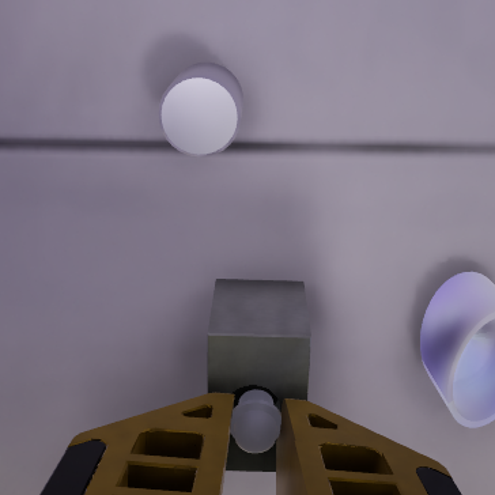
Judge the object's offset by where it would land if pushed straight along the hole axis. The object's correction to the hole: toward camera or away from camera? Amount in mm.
Away from camera, 1.7 mm.
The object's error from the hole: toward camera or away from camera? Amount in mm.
Toward camera, 1.7 mm.
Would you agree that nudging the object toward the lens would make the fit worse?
Yes
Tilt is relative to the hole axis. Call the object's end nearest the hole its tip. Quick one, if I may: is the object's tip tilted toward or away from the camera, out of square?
Toward
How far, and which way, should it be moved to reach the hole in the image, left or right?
0.7 mm left
